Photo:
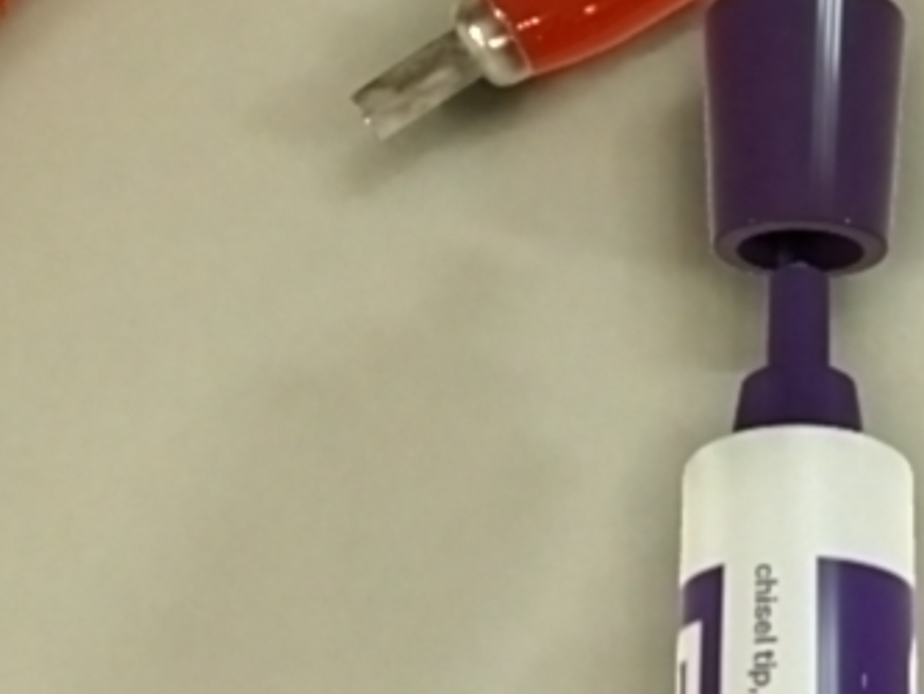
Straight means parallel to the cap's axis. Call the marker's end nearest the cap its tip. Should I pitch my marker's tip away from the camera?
No.
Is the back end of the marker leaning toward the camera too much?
Yes
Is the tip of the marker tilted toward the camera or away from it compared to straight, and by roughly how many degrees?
Away from the camera, 14°
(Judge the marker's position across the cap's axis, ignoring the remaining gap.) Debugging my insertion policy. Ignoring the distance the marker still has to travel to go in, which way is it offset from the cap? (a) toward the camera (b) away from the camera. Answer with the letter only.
a
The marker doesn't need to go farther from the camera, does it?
Yes, it does.
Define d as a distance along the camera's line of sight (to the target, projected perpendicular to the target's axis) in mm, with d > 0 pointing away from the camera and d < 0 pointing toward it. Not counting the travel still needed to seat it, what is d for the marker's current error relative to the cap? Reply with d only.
-7.7
